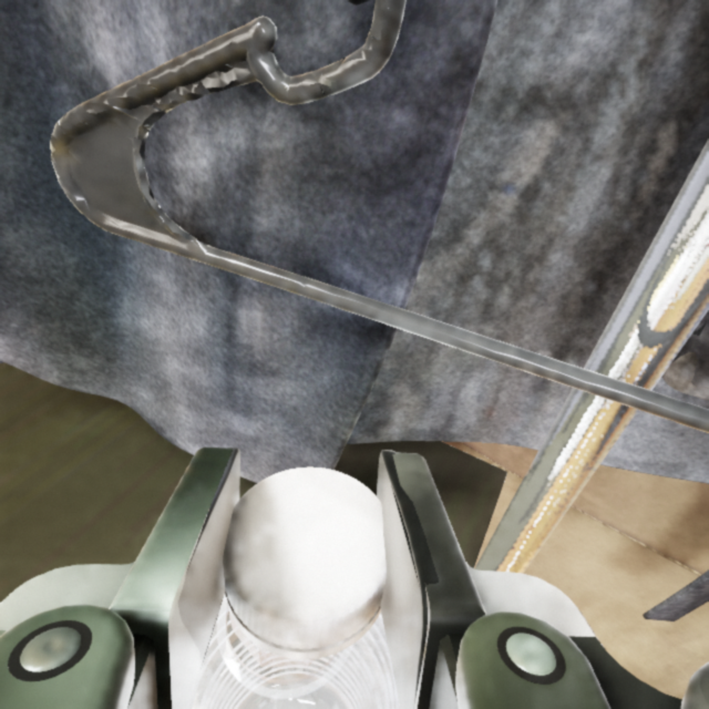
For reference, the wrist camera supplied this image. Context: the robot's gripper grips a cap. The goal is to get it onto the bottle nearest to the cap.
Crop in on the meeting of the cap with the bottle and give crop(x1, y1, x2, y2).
crop(130, 399, 440, 709)
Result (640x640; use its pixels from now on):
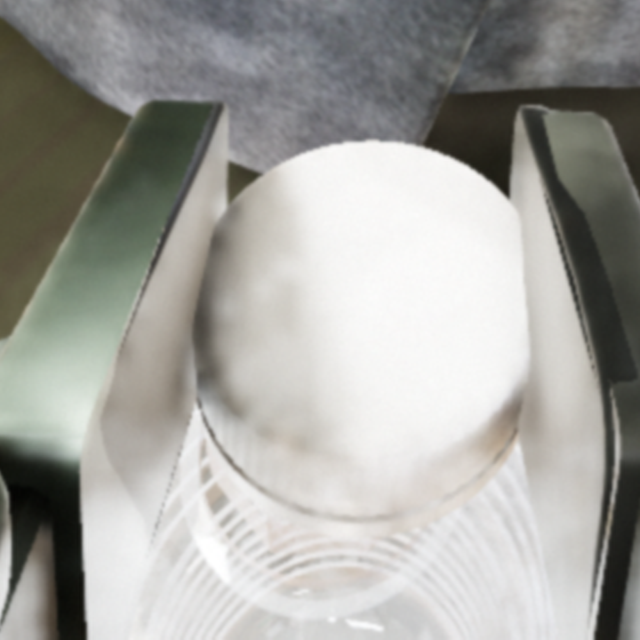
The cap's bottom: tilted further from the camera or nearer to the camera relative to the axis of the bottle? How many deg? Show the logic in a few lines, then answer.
Bottom at [368, 354]
10 mm back along its center line: [371, 286]
If it were straight, that would be at [370, 296]
The difference has a component of 10.4 px further from the camera
At about 12.12 px/mm, that's 10.4 / 12.12 = 0.9 mm
Its back end leans asin(0.9 / 10) = 5° that way, so its bottom points nearer to the camera
Answer: 5° nearer
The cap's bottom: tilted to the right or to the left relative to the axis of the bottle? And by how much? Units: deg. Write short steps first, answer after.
Bottom at [368, 354]
10 mm back along its center line: [371, 286]
If it were straight, that would be at [370, 296]
The difference has a component of 0.5 px to the right
At about 12.79 px/mm, that's 0.5 / 12.79 = 0.0 mm
Its back end leans asin(0.0 / 10) = 0° that way
Answer: 0°
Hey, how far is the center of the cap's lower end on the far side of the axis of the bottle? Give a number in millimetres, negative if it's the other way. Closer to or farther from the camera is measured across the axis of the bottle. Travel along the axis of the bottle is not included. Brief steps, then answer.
Bottom at [368, 354], bottle at [328, 394]
Gap along the axis ≈ 12.9 mm
Pushed straight on, it lands at [365, 416]
Its miss has a component of 23.5 px nearer to the camera
Scale that way ≈ 11.03 px/mm
Offset = 23.5 / 11.03 = 2.1 mm
Answer: -2.1
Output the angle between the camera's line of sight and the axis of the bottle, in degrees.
22
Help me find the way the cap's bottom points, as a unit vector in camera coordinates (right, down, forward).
[-0.08, 0.80, 0.59]
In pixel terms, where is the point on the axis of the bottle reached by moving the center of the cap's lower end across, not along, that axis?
[327, 331]
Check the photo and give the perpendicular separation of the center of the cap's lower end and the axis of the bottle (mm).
4.1
